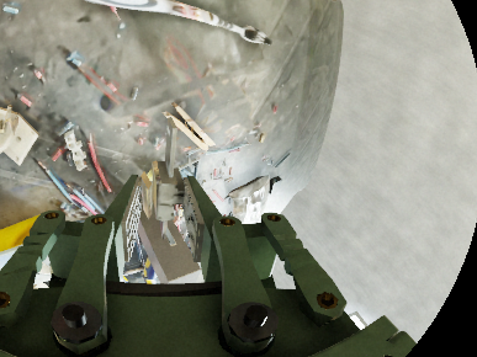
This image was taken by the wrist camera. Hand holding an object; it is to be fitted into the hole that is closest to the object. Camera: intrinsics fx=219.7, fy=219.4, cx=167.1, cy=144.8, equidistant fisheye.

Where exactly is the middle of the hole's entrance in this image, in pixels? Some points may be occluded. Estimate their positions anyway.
[168, 235]
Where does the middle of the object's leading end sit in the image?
[162, 231]
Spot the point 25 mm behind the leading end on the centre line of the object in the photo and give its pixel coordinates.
[163, 210]
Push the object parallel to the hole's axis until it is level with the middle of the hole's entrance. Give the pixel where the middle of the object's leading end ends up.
[161, 244]
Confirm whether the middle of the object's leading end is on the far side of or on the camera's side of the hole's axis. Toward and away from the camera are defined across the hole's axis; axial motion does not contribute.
camera's side
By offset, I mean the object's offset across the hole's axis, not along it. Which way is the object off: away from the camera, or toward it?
toward
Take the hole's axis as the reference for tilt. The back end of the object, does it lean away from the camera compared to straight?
Yes
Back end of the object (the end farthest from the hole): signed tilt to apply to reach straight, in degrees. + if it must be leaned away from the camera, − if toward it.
-6°
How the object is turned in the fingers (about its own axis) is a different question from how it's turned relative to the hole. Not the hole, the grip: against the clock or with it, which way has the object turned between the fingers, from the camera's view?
against
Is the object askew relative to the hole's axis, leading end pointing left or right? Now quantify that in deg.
1 degree right
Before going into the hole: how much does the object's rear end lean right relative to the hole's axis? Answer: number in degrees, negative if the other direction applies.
-1
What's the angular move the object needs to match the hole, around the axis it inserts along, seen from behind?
14 degrees counterclockwise
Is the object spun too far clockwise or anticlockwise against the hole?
clockwise
